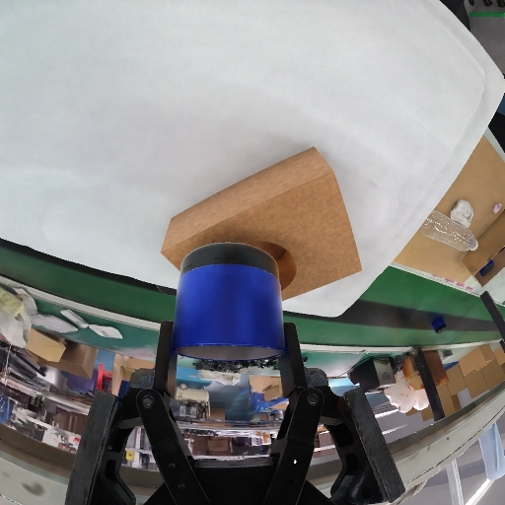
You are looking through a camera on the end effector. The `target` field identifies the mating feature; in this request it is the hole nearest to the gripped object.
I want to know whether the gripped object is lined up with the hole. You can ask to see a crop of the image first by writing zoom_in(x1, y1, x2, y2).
zoom_in(50, 160, 320, 430)
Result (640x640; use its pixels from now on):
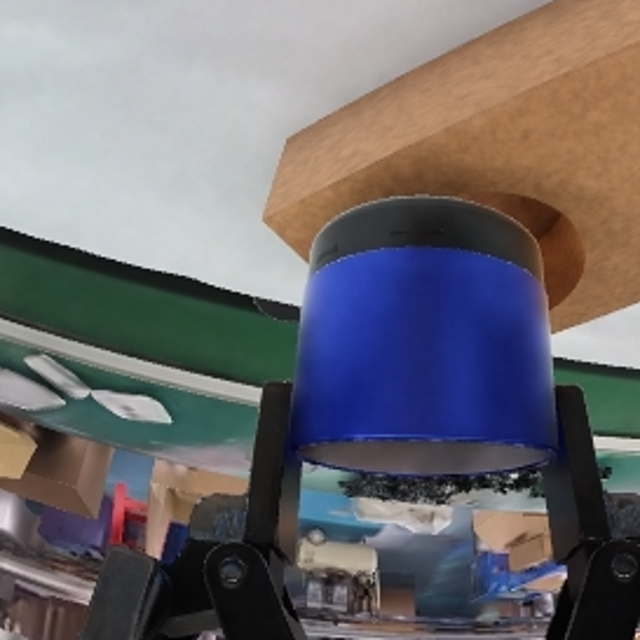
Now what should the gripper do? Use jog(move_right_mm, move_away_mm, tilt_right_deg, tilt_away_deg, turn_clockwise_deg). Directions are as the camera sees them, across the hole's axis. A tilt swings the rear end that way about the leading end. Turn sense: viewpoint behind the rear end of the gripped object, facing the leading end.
jog(15.7, 24.2, 2, -15, 0)
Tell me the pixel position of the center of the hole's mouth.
[484, 270]
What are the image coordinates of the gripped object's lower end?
[426, 249]
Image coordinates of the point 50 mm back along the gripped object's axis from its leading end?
[423, 445]
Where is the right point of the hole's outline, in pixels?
[585, 265]
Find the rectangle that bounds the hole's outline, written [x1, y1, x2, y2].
[381, 192, 585, 330]
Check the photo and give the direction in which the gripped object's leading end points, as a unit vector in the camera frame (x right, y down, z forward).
[-0.03, -0.85, 0.53]
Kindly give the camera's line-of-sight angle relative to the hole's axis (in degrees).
48 deg
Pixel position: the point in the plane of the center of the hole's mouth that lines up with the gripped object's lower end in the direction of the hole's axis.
[426, 213]
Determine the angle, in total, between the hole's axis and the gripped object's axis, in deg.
15 deg
